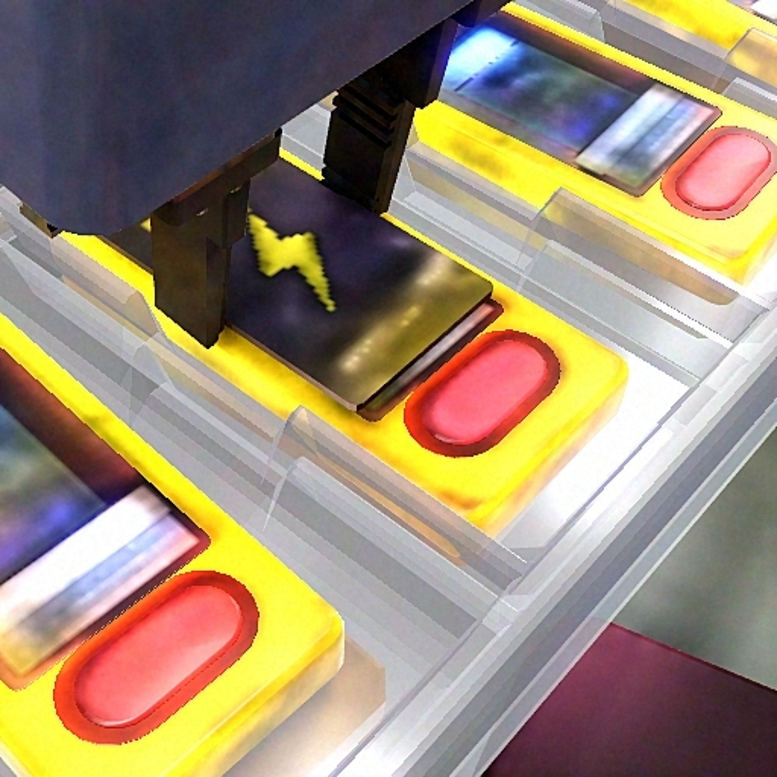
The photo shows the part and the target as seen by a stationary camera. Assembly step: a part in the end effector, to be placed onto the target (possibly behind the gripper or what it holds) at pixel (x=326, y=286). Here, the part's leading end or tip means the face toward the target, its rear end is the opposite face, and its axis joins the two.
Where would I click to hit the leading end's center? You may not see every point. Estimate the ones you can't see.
(278, 253)
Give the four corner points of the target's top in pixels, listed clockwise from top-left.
(36, 216), (217, 104), (640, 362), (472, 528)
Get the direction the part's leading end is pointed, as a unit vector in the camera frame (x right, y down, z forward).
[-0.05, 0.65, 0.75]
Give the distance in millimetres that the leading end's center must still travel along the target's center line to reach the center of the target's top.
1.5 mm
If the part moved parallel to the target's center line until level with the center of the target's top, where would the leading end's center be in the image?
(278, 258)
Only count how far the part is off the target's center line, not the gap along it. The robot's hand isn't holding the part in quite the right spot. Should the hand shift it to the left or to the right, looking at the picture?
It should shift it to the right.
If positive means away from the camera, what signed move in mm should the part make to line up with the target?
-9.1 mm
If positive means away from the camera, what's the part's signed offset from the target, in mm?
+9.1 mm
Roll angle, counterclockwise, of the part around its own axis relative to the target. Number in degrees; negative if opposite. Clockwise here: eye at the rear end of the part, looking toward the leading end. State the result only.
+1.1
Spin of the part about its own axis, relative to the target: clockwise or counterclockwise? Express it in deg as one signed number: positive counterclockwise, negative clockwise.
+1.1
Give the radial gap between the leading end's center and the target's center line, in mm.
14.2
